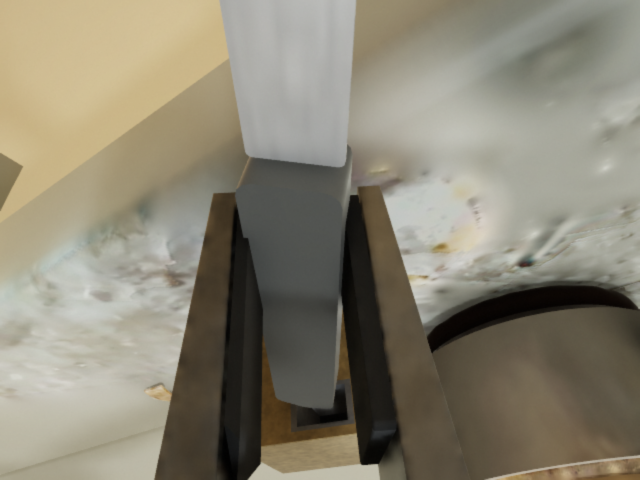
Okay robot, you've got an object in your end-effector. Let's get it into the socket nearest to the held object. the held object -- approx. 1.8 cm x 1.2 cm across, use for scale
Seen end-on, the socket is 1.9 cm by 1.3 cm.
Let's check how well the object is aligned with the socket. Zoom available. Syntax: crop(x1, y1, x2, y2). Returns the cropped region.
crop(130, 190, 420, 480)
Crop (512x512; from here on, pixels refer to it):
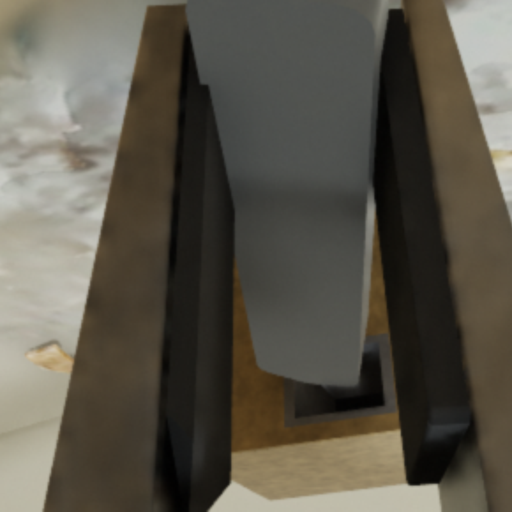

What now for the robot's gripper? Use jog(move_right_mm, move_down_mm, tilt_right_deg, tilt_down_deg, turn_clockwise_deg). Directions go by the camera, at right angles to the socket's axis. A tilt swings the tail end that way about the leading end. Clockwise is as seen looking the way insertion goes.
jog(-1.7, -1.5, -15, 1, -13)

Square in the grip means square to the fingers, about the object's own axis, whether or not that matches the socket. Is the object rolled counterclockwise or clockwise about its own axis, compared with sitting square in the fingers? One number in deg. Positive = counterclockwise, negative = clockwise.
-13
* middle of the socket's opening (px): [337, 379]
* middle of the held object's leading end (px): [314, 350]
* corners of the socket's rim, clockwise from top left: [293, 355], [378, 341], [384, 405], [294, 418]
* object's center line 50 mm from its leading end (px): [306, 219]
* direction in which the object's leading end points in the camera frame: [0.00, 0.62, 0.79]
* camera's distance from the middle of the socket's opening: 17.3 cm
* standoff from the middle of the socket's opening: 0.023 m
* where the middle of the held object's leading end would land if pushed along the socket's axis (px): [345, 386]
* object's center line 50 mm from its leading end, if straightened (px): [211, 231]
